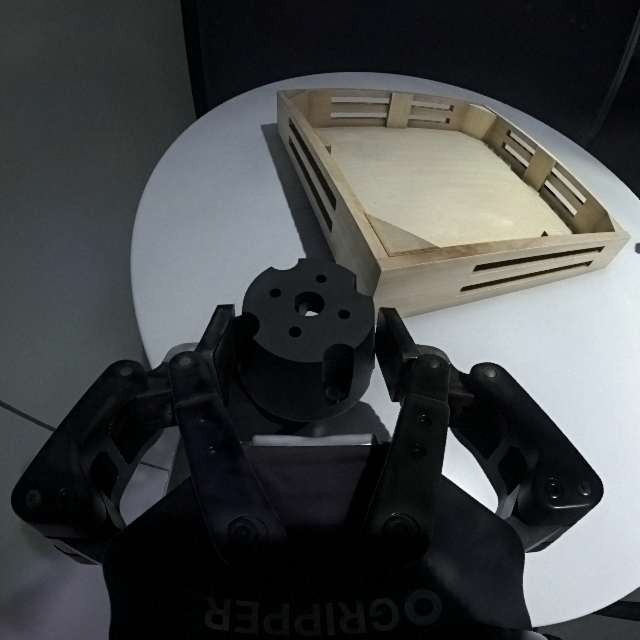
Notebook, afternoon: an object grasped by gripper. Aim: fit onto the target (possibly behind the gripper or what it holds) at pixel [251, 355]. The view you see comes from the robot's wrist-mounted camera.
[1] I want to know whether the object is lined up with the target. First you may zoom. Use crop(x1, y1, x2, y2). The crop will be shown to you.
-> crop(100, 190, 490, 580)
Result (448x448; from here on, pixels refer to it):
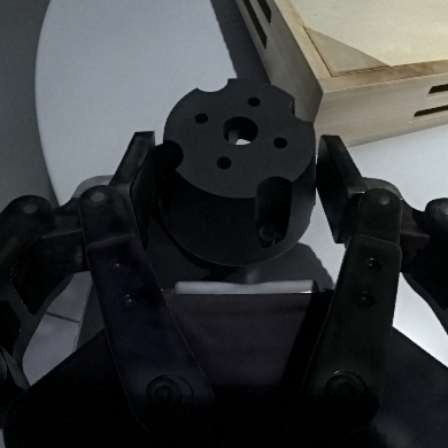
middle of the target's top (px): [173, 190]
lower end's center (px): [237, 190]
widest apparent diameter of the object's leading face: 157 px
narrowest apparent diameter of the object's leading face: 137 px
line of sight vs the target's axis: 27 deg
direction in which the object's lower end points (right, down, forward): [-0.06, 0.59, 0.81]
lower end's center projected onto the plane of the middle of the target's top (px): [237, 193]
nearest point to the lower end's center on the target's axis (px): [172, 186]

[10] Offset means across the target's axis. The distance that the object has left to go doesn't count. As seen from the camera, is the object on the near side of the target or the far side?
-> near

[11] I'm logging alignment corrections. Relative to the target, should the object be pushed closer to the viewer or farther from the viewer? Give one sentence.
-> It should be pushed farther from the viewer.

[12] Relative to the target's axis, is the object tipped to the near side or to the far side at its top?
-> far side

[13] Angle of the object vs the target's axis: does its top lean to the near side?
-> no
